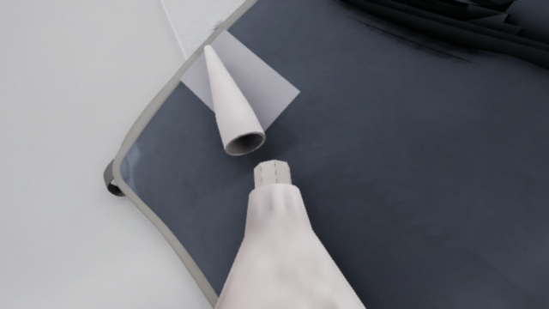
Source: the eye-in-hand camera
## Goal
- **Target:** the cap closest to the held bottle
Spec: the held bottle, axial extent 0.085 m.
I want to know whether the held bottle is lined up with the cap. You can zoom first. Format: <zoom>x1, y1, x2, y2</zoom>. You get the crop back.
<zoom>200, 59, 450, 309</zoom>
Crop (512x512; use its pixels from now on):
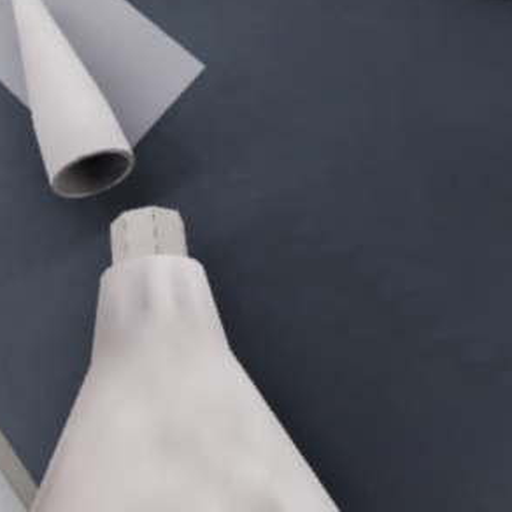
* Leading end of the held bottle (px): (147, 223)
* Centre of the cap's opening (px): (94, 174)
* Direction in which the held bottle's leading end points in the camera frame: [-0.10, -0.87, 0.49]
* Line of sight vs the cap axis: 63°
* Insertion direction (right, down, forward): [-0.37, -0.85, 0.38]
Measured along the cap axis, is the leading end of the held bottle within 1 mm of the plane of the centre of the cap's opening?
No
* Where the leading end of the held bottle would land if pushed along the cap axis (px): (117, 154)
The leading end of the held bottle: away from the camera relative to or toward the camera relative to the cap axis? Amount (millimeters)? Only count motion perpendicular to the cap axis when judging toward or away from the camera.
Toward, 3.8 mm
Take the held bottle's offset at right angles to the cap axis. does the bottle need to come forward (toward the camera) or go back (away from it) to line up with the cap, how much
back, 3.8 mm
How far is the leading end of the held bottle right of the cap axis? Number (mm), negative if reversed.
5.1
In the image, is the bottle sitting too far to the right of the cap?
Yes
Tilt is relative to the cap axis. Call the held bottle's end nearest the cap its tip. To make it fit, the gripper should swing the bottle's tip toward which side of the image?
Left
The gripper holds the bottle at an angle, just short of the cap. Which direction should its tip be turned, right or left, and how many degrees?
Left, 16 degrees
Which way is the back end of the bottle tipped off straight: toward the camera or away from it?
The back end is tipped toward the camera.
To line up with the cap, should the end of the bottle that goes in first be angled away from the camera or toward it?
toward
